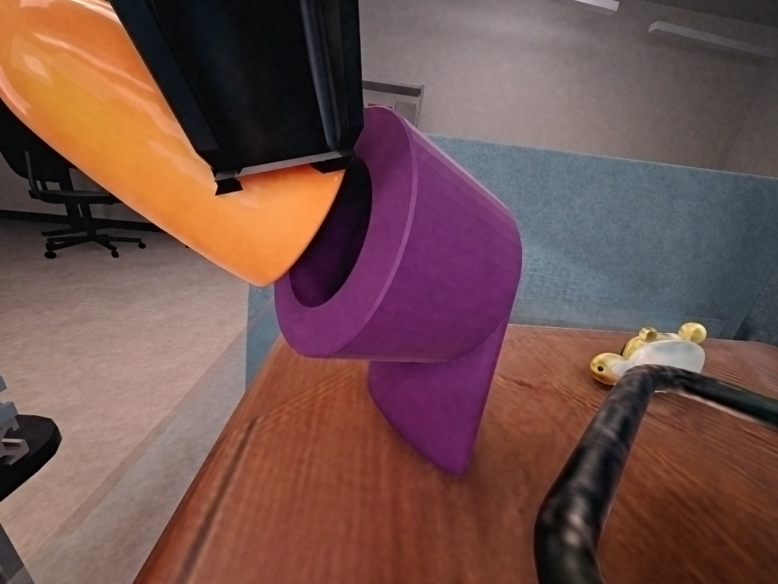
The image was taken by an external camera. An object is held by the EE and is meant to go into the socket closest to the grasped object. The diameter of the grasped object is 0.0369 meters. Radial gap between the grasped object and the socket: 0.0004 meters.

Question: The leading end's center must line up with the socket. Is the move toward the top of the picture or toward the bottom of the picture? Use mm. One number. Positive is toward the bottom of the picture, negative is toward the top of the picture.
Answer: 2
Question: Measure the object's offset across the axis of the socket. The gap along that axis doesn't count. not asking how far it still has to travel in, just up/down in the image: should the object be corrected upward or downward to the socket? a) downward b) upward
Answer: a
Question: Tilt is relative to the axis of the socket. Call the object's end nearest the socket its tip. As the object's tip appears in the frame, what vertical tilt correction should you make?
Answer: Tip tilted up
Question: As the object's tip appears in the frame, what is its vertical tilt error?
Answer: Tip tilted down
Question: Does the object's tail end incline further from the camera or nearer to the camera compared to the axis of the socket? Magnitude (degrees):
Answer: Further, 5°
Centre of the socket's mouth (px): x=323, y=231
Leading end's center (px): x=302, y=213
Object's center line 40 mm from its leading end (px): x=39, y=50
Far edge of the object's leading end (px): x=284, y=208
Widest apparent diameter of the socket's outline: 159 px
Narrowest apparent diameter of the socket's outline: 70 px
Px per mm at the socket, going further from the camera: 1.8
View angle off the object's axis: 75°
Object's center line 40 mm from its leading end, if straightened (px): x=10, y=97
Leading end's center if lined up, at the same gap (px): x=297, y=221
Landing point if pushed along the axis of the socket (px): x=328, y=224
